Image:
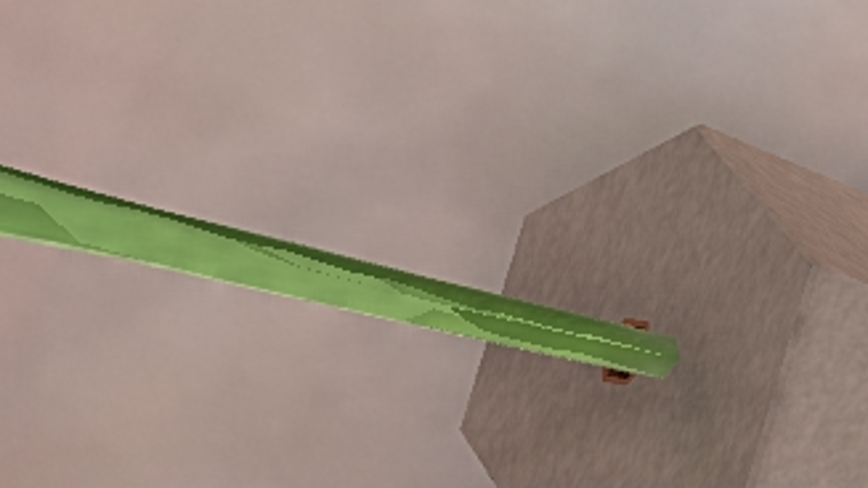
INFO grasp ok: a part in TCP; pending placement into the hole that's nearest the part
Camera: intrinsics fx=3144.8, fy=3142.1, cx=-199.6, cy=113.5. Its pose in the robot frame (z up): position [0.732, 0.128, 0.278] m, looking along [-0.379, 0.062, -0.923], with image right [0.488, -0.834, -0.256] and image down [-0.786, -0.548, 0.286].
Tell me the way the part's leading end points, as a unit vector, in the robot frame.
[-0.01, -0.71, -0.70]

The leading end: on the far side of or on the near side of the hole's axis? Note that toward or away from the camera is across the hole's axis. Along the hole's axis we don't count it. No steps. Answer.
Near side

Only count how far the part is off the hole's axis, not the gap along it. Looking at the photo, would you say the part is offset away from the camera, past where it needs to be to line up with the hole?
No

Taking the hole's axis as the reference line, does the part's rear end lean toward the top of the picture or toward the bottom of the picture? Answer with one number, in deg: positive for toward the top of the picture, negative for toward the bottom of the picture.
-3.9

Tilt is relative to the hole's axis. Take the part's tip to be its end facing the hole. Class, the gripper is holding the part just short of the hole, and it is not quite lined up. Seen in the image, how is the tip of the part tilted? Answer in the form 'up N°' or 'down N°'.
up 3.9°

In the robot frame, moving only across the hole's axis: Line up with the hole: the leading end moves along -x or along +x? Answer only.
-x

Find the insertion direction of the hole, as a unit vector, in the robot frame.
[0.00, -0.84, -0.55]

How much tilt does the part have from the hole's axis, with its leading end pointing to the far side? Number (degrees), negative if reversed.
10.4

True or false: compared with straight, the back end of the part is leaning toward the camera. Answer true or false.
true
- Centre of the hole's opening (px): (626, 352)
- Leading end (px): (667, 358)
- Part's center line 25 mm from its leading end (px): (463, 307)
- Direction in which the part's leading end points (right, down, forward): [0.77, 0.20, 0.61]
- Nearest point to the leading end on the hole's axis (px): (610, 346)
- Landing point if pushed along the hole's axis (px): (683, 364)
